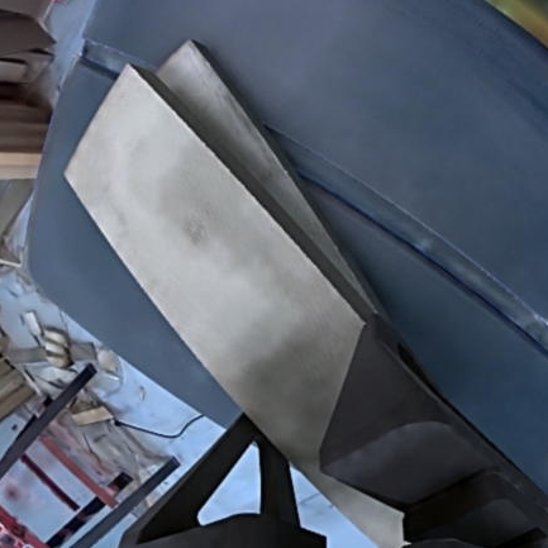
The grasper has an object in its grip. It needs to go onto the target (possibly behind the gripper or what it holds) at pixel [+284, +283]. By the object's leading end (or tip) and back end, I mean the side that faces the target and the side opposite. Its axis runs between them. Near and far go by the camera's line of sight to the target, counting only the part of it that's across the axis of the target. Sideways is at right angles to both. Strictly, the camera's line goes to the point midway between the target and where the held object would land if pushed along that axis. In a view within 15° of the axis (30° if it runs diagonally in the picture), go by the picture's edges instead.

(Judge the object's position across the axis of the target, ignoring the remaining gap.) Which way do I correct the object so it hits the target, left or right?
left

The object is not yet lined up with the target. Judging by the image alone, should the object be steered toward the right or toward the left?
Toward the left

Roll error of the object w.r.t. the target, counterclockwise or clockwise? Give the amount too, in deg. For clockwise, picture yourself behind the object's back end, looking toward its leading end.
12° counterclockwise

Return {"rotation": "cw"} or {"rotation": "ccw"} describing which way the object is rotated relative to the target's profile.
{"rotation": "ccw"}

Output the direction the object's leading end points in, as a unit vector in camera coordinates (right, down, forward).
[0.36, -0.22, 0.91]

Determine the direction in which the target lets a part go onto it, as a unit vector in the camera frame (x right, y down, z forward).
[0.25, -0.36, 0.90]

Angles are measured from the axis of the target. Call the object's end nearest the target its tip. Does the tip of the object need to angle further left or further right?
Further left

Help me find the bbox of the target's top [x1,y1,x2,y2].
[106, 37, 447, 463]

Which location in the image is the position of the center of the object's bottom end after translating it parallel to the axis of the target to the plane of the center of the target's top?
(304, 290)

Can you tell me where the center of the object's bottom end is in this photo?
(286, 327)

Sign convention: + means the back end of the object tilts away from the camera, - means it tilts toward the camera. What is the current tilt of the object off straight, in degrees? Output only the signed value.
-4
